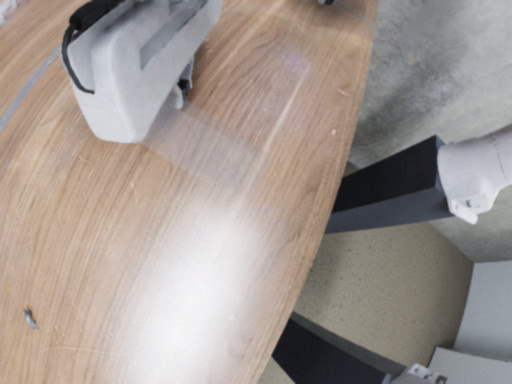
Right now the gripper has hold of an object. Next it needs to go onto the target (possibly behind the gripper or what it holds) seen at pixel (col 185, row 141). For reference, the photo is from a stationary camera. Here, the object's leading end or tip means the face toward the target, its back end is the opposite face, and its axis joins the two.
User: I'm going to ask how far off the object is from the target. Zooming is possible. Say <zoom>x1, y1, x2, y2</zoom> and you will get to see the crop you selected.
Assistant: <zoom>120, 0, 400, 280</zoom>
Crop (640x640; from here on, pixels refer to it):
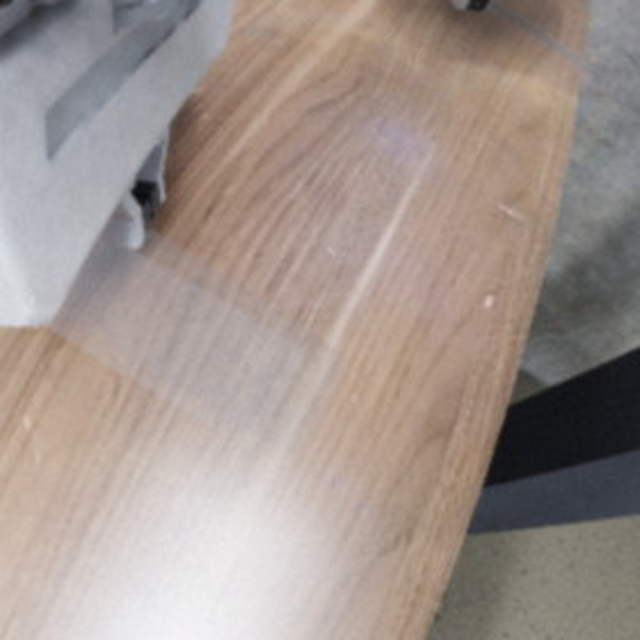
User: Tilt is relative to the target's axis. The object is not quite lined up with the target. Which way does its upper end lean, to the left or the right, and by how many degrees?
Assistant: To the right, 4°
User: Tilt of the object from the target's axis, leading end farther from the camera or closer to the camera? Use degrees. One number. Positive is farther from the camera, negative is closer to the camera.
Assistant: +1
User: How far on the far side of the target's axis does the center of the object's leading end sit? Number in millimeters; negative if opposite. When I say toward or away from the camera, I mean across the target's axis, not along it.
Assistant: -6
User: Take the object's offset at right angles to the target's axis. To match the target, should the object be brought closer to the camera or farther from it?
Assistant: Farther
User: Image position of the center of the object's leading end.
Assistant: [186, 319]
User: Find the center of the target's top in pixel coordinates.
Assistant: [149, 324]
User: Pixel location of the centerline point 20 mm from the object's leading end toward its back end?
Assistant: [193, 301]
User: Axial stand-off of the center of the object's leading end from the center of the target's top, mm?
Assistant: Hard to tell at this size: roughly 15 to 43 mm. A closer look would help.
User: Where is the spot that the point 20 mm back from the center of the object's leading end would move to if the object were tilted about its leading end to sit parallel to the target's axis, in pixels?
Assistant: [190, 299]
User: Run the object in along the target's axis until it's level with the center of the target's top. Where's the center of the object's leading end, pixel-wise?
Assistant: [183, 336]
